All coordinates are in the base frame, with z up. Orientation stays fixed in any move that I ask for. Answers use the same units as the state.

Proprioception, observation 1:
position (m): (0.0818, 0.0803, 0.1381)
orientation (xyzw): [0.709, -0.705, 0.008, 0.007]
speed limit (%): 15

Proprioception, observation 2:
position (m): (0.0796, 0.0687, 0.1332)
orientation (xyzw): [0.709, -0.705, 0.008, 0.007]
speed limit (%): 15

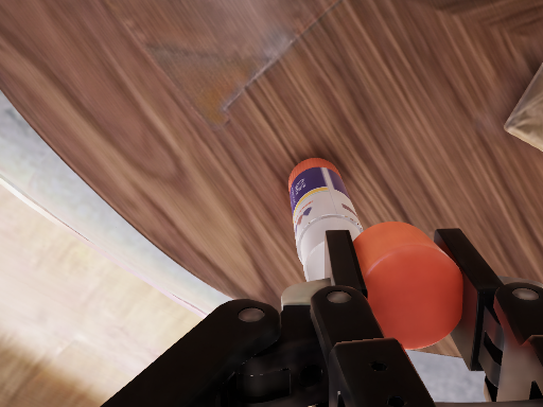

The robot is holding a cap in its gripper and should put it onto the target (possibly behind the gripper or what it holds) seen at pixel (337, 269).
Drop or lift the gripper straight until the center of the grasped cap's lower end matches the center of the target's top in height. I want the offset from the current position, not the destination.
(0.0000, 0.0000, -0.0378)
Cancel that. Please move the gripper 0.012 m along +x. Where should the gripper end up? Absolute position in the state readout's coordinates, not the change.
(0.0916, 0.0687, 0.1332)
